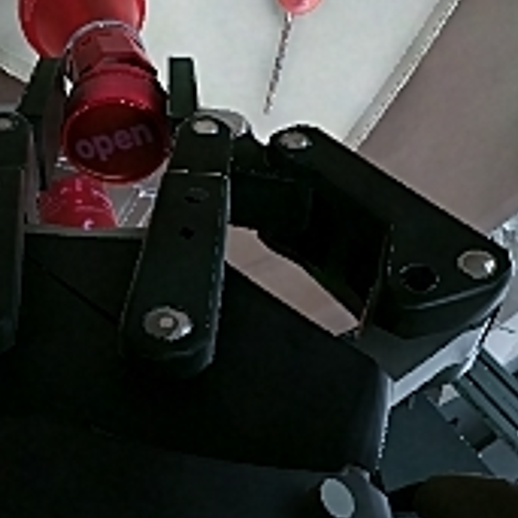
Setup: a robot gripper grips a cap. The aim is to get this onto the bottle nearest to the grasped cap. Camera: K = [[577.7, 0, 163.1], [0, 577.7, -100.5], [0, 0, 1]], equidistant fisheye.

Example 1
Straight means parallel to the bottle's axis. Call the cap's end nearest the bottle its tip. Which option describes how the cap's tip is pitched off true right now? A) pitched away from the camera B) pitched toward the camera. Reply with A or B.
A

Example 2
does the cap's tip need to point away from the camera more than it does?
no

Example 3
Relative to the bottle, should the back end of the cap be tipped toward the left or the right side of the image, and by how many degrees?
Toward the right side, 14 degrees

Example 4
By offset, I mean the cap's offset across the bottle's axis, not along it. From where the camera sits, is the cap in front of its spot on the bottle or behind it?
behind

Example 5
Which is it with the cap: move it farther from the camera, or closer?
Move it closer to the camera, 4.3 mm.

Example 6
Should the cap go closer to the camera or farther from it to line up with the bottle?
Closer

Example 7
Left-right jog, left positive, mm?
-2.6 mm

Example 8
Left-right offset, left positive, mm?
2.6 mm

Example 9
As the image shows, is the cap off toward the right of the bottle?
No
